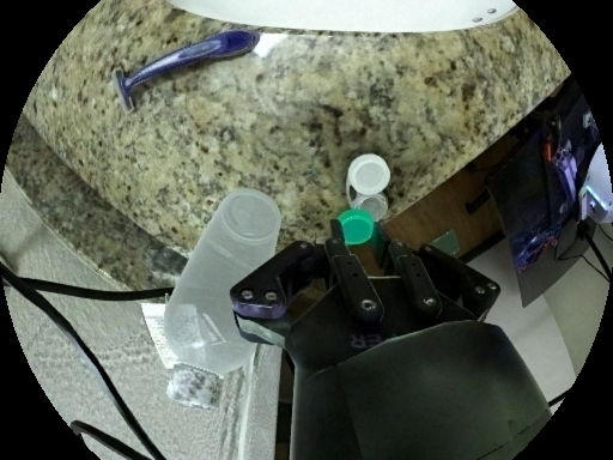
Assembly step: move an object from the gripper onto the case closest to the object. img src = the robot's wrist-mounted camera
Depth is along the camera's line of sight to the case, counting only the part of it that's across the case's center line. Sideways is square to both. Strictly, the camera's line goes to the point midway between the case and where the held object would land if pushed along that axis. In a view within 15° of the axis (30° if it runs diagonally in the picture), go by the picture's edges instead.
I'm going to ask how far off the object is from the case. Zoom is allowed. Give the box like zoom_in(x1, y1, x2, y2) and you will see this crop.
zoom_in(270, 120, 400, 250)
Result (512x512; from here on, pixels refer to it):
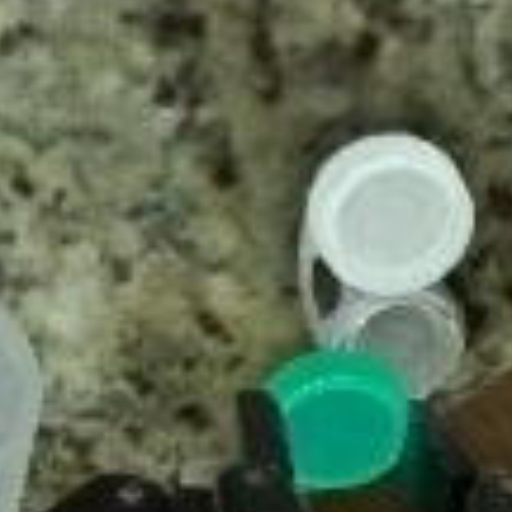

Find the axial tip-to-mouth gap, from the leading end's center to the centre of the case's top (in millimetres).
9.2 mm

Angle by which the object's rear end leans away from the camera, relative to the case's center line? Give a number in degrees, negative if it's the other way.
0

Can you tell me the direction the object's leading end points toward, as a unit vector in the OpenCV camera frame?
[0.04, -0.66, 0.75]

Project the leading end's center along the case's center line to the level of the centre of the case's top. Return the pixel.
(325, 382)

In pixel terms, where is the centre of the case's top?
(400, 354)

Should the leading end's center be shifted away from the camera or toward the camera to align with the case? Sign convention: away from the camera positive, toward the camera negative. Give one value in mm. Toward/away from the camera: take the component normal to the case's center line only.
-1.3

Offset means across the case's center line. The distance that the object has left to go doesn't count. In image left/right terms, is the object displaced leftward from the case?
Yes

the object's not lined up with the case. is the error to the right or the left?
to the left

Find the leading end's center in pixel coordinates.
(332, 409)
